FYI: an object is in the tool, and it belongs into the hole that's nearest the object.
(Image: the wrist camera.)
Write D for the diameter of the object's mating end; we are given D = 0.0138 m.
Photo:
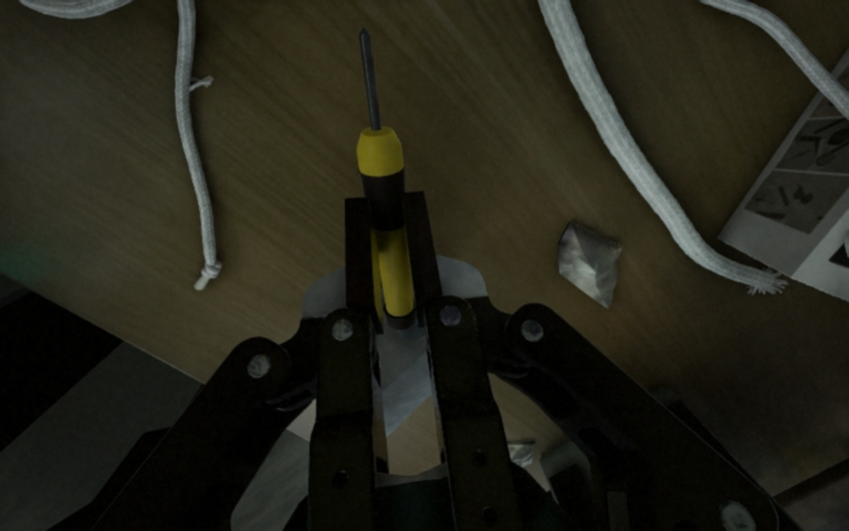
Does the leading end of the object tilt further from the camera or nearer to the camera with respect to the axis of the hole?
Nearer

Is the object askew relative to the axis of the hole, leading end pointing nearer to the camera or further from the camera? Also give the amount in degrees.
Nearer, 11°

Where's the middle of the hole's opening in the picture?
[412, 324]

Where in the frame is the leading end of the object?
[401, 321]

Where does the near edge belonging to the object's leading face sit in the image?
[405, 331]

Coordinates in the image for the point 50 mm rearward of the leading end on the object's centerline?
[388, 220]

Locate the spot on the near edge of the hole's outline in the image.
[416, 339]

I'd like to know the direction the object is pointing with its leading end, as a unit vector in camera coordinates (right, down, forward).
[0.05, 0.78, 0.63]

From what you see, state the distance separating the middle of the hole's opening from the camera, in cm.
15.8 cm

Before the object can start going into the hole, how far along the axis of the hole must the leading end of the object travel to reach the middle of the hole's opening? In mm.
7.2 mm

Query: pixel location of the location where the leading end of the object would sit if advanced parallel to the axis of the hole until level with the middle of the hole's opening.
[404, 329]

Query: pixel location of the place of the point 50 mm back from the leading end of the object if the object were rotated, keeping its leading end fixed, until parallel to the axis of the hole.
[377, 242]

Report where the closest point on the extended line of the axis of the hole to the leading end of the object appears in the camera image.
[410, 316]
